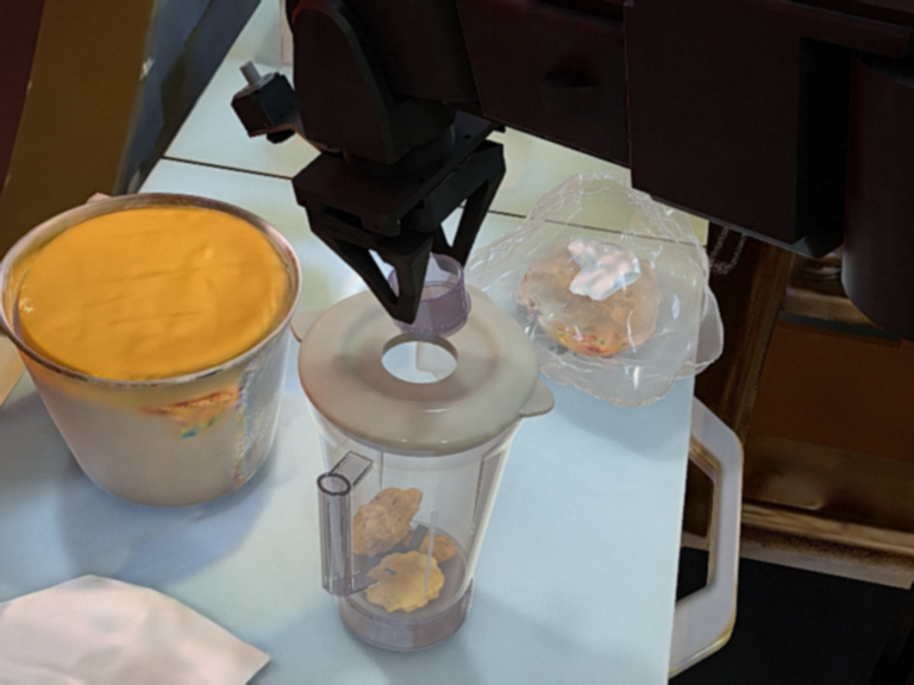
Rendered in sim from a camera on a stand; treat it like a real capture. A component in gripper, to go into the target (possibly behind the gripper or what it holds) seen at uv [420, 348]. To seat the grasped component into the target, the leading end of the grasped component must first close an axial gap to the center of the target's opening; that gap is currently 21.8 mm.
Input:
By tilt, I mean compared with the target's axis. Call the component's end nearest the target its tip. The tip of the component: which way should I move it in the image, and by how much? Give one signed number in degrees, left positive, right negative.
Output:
11°
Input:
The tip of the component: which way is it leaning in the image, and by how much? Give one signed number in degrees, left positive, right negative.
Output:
-11°
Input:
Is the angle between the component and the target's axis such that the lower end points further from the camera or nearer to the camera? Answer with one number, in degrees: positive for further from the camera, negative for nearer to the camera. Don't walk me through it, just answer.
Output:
-1
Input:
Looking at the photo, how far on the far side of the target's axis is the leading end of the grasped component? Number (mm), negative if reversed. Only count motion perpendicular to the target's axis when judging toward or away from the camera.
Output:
+1
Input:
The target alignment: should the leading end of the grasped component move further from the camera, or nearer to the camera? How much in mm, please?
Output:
1 mm nearer
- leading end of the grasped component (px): (432, 318)
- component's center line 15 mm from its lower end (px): (428, 297)
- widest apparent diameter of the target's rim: 159 px
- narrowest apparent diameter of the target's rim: 104 px
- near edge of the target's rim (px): (416, 403)
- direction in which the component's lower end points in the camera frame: [0.13, 0.77, 0.63]
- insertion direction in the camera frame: [-0.07, 0.76, 0.65]
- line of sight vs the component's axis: 52°
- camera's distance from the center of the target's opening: 80.2 cm
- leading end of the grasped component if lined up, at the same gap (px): (422, 319)
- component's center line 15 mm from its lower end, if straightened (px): (434, 297)
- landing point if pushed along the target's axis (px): (430, 347)
